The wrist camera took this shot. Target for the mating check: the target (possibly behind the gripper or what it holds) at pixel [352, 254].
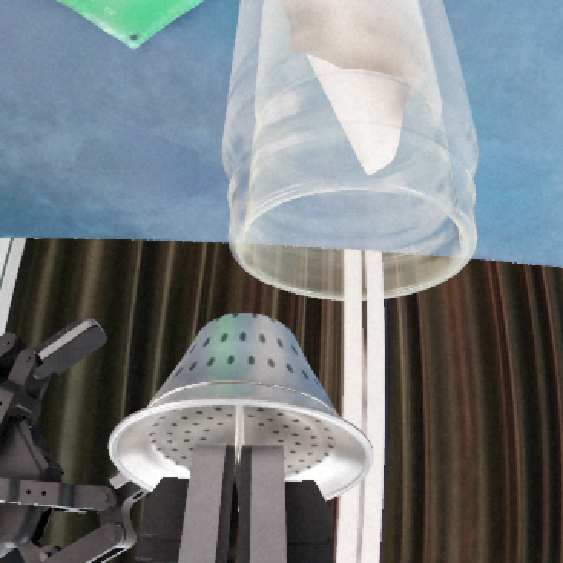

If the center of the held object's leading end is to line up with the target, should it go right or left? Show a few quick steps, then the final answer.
Leading end at (246, 344), target at (352, 254)
Gap along the axis ≈ 22.7 mm
Pushed straight in, it lands at (254, 245)
Its miss has a component of 99.5 px left
Scale that way ≈ 4.56 px/mm
Offset = 99.5 / 4.56 = 21.8 mm
=> right
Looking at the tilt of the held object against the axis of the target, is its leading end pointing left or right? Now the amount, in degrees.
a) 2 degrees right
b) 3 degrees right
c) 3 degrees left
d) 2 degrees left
c
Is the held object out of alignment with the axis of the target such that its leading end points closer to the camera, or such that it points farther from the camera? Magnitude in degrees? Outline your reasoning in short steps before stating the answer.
If it were straight, the held object would be seen about 73° from end-on
It's seen about 53° from end-on
Its rear end leans 73 - 53 = 20° closer to the camera, so its leading end points farther from the camera
=> farther, 20 degrees
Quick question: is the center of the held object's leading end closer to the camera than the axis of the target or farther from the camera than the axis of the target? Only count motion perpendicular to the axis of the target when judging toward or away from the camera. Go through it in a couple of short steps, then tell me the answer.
Leading end at (246, 344), target at (352, 254)
Gap along the axis ≈ 22.7 mm
Pushed straight in, it lands at (254, 245)
Its miss has a component of 5.2 px closer to the camera
Scale that way ≈ 2.13 px/mm
Offset = 5.2 / 2.13 = 2.4 mm
=> closer
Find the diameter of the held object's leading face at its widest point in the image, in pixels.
104 px
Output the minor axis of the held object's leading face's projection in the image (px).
63 px
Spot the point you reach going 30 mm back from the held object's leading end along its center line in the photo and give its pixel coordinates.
(239, 483)
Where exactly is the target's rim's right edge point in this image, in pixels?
(459, 259)
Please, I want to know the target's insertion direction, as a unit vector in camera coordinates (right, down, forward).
[0.08, -0.94, 0.34]
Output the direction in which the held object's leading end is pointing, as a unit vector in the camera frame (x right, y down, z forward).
[0.05, -0.77, 0.64]
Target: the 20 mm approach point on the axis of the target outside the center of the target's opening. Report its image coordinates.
(353, 340)
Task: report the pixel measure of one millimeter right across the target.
4.5
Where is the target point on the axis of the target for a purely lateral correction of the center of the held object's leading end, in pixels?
(352, 352)
